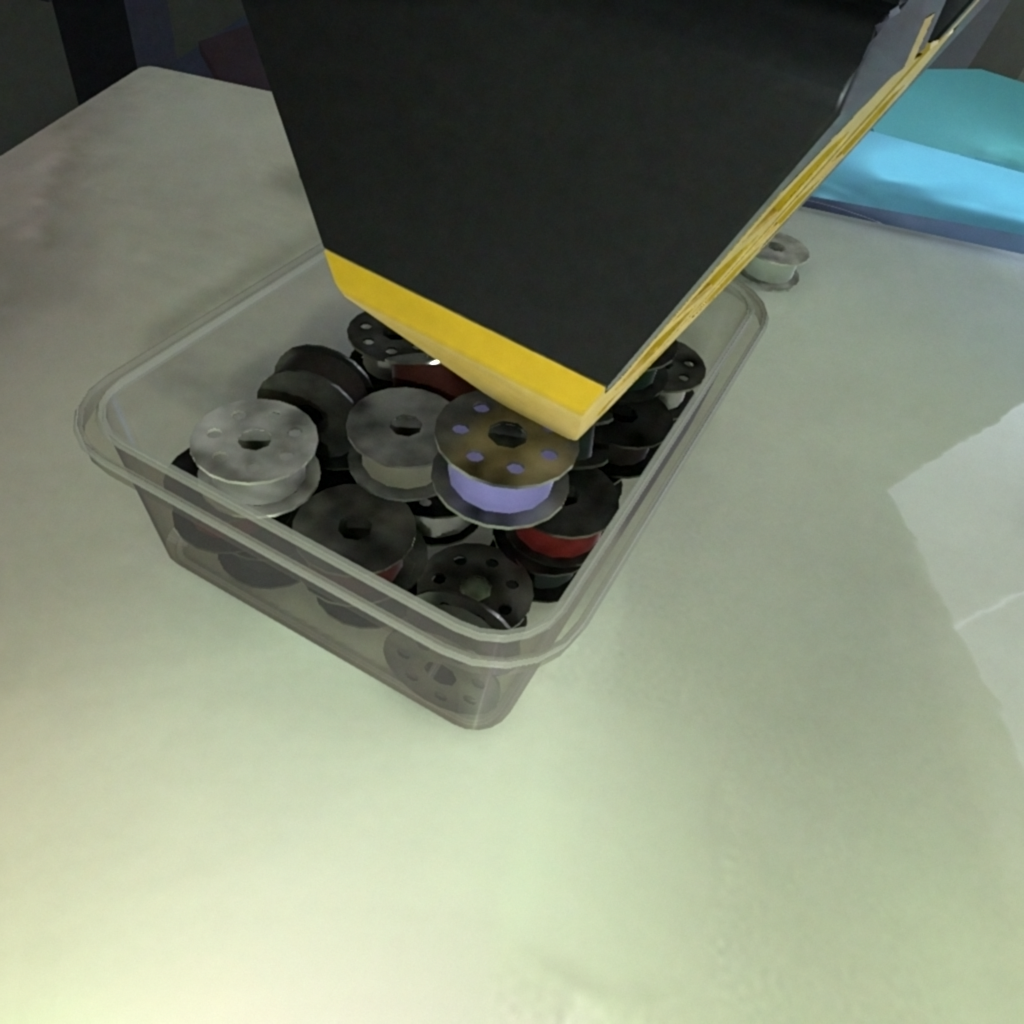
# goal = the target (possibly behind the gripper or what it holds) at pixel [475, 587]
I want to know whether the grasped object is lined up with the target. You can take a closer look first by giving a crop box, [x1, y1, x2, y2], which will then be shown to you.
[310, 410, 690, 790]
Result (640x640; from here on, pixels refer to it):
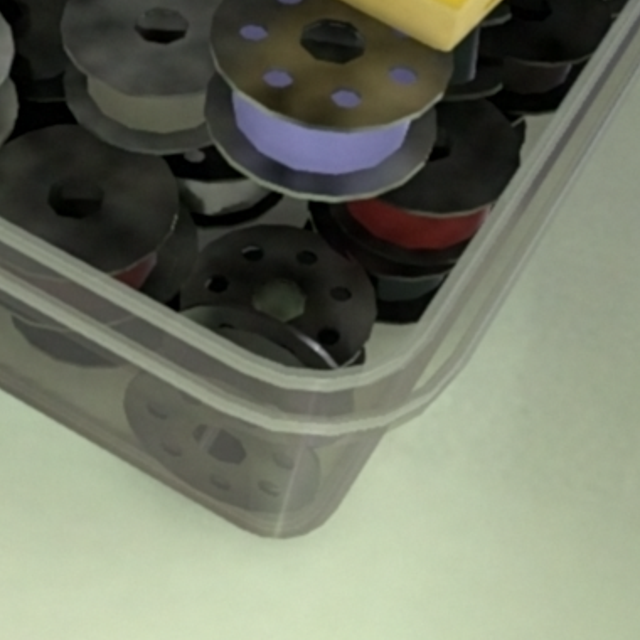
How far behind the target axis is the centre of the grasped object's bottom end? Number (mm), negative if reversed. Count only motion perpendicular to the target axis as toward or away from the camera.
-1
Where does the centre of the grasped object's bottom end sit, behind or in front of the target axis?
In front
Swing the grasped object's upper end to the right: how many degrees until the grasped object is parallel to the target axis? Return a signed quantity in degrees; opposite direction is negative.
0
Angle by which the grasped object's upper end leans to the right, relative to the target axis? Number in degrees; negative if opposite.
0
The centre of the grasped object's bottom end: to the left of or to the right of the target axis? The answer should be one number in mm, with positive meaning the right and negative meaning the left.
+1
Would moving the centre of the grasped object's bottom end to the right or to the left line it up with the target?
Left
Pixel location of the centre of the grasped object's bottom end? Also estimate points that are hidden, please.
[320, 114]
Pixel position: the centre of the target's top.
[279, 299]
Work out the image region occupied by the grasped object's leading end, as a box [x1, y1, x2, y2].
[204, 37, 435, 201]
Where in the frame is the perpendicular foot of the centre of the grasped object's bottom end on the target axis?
[308, 104]
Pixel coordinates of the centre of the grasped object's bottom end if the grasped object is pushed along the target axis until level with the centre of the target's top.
[289, 308]
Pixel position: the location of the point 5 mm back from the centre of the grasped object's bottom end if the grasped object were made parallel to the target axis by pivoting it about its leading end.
[327, 73]
